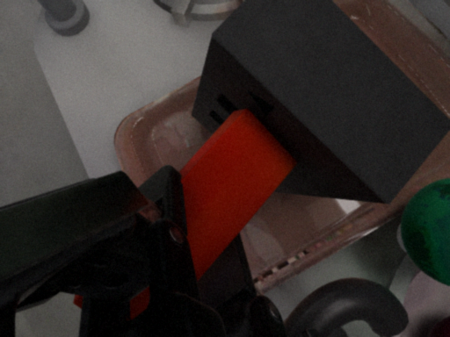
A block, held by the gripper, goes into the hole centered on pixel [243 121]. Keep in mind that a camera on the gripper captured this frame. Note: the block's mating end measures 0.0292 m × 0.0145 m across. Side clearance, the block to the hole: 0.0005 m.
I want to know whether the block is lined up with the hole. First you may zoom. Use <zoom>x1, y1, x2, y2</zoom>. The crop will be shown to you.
<zoom>170, 20, 450, 300</zoom>
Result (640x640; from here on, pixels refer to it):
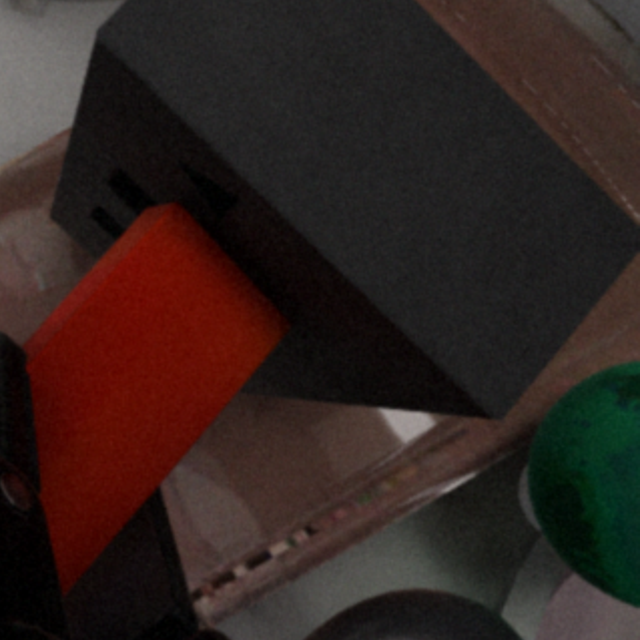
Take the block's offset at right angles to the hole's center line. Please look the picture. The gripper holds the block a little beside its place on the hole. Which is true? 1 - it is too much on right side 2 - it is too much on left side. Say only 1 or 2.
1
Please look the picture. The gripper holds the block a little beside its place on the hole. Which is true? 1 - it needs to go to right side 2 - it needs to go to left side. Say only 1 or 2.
2
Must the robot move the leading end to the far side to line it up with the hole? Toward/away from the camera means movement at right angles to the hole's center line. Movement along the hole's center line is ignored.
Yes
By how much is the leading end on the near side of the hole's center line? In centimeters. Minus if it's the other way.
+1.49
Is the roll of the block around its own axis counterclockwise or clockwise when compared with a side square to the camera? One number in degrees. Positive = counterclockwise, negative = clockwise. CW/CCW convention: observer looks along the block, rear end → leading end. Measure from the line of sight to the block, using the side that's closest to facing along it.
-19
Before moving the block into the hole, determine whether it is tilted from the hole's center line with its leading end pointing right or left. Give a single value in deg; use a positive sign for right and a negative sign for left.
-1
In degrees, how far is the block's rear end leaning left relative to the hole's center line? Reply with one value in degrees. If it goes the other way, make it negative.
-1
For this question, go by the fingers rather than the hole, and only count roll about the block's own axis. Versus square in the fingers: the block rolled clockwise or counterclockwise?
Counterclockwise
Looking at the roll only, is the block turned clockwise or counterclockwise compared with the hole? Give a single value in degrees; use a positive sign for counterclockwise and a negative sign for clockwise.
-12
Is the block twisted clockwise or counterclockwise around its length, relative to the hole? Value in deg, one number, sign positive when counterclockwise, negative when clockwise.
-12
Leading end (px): (220, 264)
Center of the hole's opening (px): (169, 230)
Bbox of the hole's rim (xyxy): [105, 163, 239, 290]
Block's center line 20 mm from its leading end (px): (142, 353)
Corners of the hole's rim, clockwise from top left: (115, 163), (239, 281), (217, 290), (105, 184)
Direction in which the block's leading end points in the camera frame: [0.65, -0.74, 0.13]
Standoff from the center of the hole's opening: 0.23 cm
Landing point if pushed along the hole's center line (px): (229, 254)
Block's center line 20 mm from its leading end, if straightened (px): (140, 351)
